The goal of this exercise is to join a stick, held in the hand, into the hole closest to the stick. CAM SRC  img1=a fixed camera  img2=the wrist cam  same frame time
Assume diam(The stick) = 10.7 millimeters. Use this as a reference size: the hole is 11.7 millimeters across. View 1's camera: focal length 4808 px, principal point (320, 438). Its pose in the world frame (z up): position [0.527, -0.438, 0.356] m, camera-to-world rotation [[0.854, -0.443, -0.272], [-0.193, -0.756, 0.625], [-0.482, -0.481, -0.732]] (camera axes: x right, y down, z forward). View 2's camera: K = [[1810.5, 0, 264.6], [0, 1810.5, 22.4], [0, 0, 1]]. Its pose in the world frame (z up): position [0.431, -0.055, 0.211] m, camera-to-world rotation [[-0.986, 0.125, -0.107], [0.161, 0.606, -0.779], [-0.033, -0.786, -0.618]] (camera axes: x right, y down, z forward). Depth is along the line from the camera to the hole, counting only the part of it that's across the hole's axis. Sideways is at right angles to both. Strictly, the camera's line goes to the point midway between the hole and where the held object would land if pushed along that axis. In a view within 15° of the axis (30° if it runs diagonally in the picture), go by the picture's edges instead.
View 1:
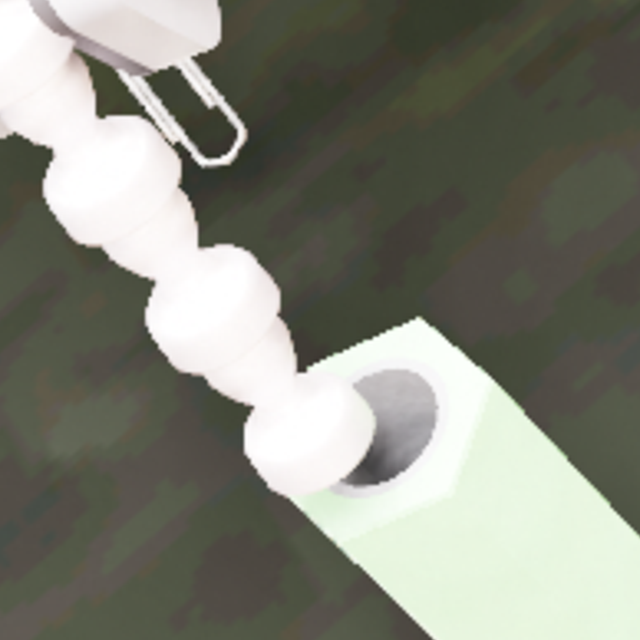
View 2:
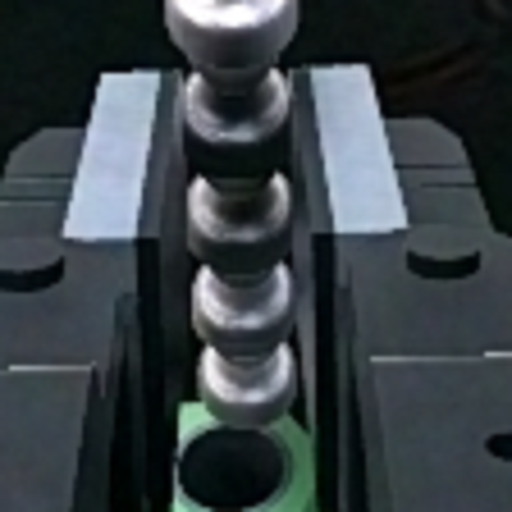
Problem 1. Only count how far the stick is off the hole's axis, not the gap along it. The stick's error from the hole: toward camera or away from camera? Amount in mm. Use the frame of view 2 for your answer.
Away from camera, 5.4 mm.
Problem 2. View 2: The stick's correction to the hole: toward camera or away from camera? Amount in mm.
Toward camera, 5.4 mm.
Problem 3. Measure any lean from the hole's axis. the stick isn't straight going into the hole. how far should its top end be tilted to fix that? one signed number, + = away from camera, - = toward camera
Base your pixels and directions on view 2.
+13°
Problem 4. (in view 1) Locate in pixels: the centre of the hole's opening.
(378, 427)
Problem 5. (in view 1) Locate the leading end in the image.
(321, 450)
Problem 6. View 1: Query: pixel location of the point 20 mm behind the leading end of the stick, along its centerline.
(200, 293)
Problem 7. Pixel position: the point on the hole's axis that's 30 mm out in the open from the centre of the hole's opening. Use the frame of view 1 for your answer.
(203, 249)
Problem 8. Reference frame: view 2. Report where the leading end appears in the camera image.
(248, 386)
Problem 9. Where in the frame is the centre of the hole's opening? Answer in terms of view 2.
(230, 468)
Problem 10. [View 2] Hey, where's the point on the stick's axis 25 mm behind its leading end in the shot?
(242, 265)
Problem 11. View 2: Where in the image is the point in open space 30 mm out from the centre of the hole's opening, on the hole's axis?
(217, 275)
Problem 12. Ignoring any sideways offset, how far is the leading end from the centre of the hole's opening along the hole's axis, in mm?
6.8 mm
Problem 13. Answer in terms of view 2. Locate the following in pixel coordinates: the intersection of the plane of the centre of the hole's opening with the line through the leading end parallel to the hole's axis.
(250, 427)
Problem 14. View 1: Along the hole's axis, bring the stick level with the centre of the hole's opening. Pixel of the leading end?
(360, 488)
